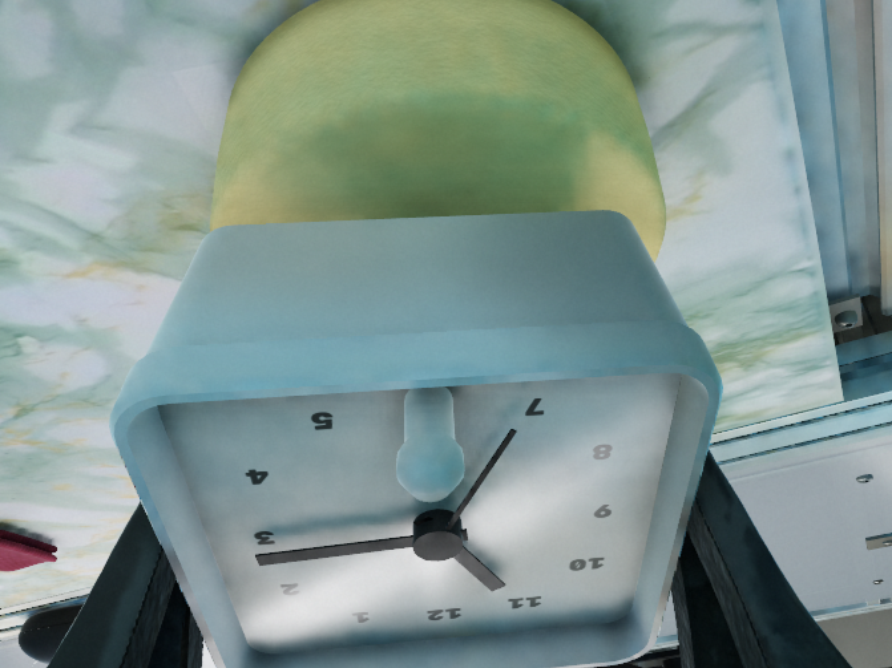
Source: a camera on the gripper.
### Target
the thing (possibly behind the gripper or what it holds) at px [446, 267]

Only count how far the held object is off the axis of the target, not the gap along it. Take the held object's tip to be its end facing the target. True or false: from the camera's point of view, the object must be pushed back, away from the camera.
True
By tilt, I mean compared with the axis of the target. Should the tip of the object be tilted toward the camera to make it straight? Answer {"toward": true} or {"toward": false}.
{"toward": true}
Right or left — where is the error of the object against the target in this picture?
Left
